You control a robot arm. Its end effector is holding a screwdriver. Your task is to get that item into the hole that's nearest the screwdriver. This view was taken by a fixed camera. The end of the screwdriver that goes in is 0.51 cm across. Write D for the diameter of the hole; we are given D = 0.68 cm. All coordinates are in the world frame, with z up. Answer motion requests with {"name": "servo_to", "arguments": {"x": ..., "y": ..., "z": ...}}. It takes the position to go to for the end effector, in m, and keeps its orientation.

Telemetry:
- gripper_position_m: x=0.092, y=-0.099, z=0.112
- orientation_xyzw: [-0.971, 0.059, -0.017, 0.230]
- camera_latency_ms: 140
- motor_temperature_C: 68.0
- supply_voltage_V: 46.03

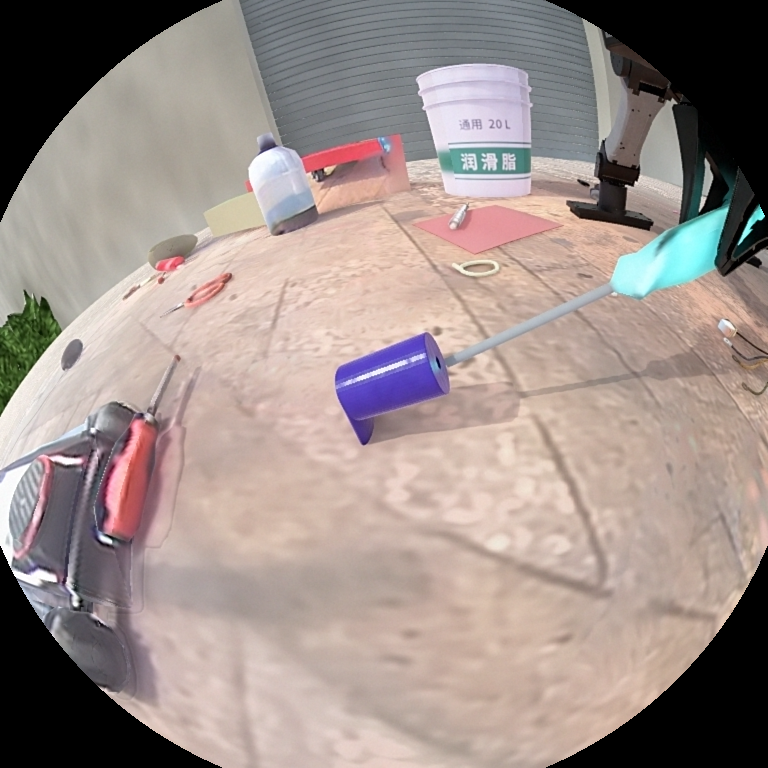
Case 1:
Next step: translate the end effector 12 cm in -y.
{"name": "servo_to", "arguments": {"x": 0.092, "y": -0.219, "z": 0.112}}
